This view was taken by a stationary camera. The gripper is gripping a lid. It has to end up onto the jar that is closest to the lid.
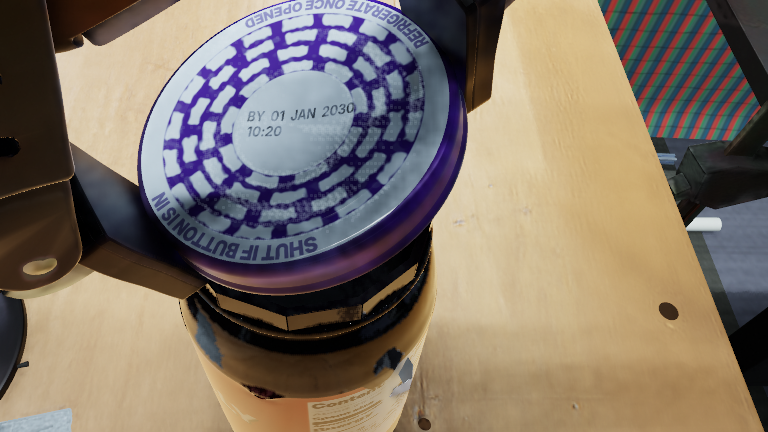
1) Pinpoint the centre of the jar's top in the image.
[306, 196]
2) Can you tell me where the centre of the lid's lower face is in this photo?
[304, 142]
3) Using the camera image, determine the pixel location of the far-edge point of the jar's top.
[301, 104]
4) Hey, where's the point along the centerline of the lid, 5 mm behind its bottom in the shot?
[296, 127]
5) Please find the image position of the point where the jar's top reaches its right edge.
[434, 190]
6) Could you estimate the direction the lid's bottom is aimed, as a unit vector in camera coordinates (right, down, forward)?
[0.22, 0.46, 0.86]
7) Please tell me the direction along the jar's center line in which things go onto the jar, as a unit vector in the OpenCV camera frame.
[-0.07, 0.57, 0.82]
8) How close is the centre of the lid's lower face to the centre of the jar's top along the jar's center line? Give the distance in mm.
19.1 mm
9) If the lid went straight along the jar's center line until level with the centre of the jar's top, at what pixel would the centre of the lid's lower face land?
[307, 197]
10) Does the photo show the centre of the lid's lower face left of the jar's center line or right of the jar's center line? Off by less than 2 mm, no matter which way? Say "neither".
neither
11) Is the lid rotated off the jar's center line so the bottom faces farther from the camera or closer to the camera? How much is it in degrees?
5 degrees farther
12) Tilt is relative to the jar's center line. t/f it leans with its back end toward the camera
true
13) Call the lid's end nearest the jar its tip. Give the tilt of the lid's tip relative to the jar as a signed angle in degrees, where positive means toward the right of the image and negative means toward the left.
+18°
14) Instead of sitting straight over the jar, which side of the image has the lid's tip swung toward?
Right
